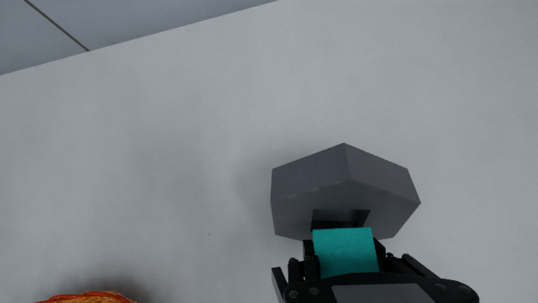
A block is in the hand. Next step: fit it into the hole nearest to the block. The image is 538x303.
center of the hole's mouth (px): [337, 221]
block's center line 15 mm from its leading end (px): [342, 252]
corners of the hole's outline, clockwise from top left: [313, 209], [370, 209], [359, 232], [310, 231]
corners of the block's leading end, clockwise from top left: [312, 229], [370, 226], [362, 233], [313, 236]
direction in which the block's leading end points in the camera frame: [-0.02, -0.90, 0.44]
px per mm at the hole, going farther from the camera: 0.6
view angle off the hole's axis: 65°
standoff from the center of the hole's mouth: 8.2 mm
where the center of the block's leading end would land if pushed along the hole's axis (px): [337, 221]
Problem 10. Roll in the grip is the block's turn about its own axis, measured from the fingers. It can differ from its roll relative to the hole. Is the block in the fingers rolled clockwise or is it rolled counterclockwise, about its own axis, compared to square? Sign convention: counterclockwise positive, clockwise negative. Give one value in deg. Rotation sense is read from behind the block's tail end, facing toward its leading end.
9
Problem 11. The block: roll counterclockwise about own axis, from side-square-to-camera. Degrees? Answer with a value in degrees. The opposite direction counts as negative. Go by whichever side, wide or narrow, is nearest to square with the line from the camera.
-4
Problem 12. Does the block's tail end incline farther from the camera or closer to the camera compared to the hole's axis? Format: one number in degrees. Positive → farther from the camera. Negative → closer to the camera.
15
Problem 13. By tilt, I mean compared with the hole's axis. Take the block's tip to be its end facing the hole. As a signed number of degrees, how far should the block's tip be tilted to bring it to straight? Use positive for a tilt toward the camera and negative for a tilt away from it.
-15°
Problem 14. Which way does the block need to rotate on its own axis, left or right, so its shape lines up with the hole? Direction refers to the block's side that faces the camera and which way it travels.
right
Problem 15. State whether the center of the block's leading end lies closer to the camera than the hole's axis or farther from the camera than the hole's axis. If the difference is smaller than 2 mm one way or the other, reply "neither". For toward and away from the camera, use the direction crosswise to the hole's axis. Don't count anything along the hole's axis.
neither
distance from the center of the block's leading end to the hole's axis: 0.1 mm
